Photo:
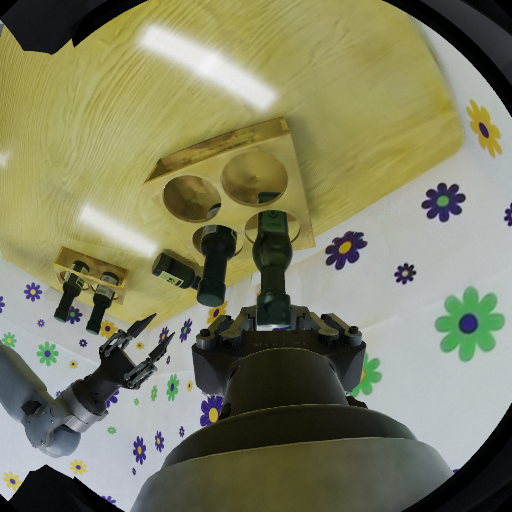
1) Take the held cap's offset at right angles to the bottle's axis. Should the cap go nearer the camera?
No
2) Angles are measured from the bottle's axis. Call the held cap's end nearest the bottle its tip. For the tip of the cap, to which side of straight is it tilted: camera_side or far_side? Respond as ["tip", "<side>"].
["tip", "camera_side"]
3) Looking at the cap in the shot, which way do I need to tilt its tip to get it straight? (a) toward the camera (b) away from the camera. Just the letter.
b
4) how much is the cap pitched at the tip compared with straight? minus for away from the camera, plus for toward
+15°
